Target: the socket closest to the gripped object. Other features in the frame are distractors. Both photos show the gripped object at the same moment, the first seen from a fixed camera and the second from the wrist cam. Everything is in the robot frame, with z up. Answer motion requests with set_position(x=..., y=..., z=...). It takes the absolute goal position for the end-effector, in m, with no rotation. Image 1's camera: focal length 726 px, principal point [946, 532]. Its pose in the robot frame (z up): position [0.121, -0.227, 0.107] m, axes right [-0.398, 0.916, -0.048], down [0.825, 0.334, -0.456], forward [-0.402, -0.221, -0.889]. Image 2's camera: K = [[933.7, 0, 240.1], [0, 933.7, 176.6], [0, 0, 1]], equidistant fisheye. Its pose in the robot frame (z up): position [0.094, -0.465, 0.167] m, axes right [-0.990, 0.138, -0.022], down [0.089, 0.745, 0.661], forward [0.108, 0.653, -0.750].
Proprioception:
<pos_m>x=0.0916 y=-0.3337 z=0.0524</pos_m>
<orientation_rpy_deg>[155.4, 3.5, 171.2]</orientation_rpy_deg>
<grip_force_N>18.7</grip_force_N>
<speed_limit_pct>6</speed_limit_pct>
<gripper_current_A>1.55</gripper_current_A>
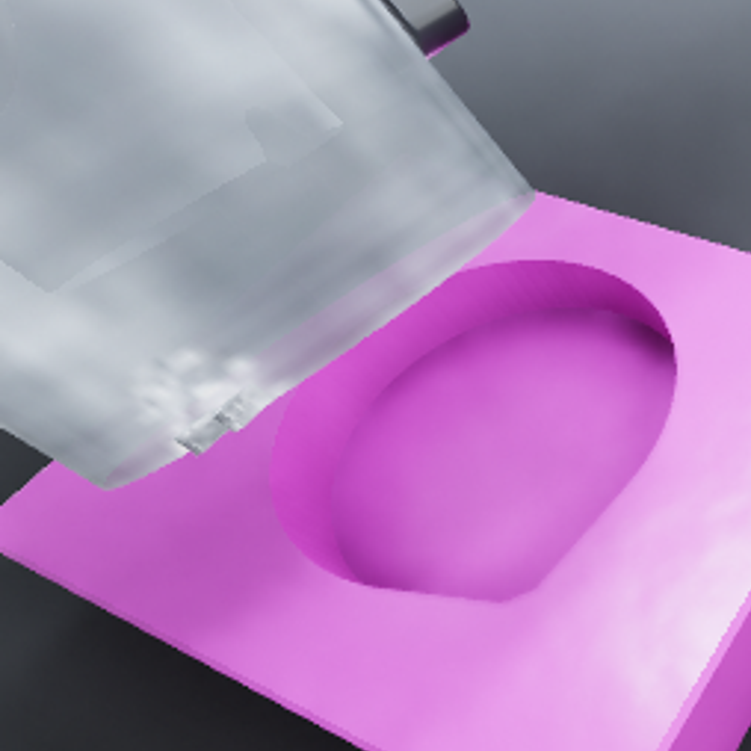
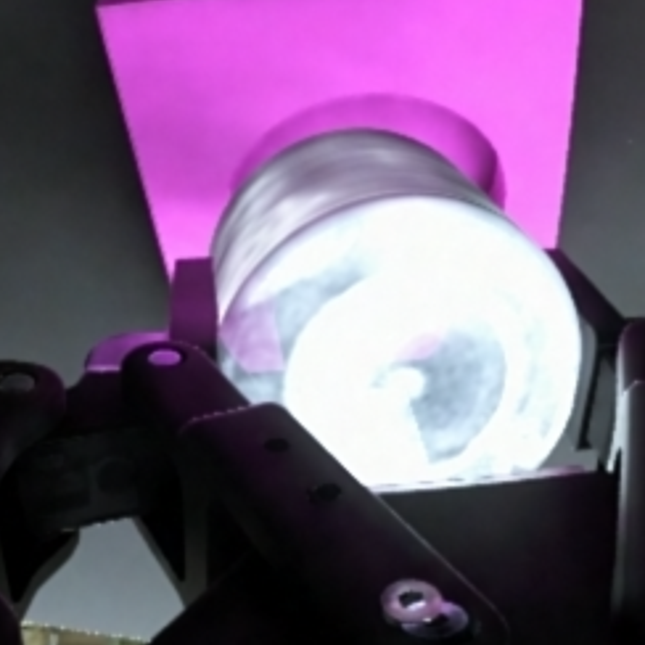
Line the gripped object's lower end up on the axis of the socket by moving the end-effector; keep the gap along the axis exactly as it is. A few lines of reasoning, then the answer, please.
Now at x=0.0916 y=-0.3337 z=0.0524
Move by x=-0.0042 y=0.0027 z=0.0000
x: 0.0916 - 0.0042 = 0.0874
y: -0.3337 + 0.0027 = -0.3310
z: 0.0524 + 0.0000 = 0.0524
Final answer: set_position(x=0.0874, y=-0.3310, z=0.0524)
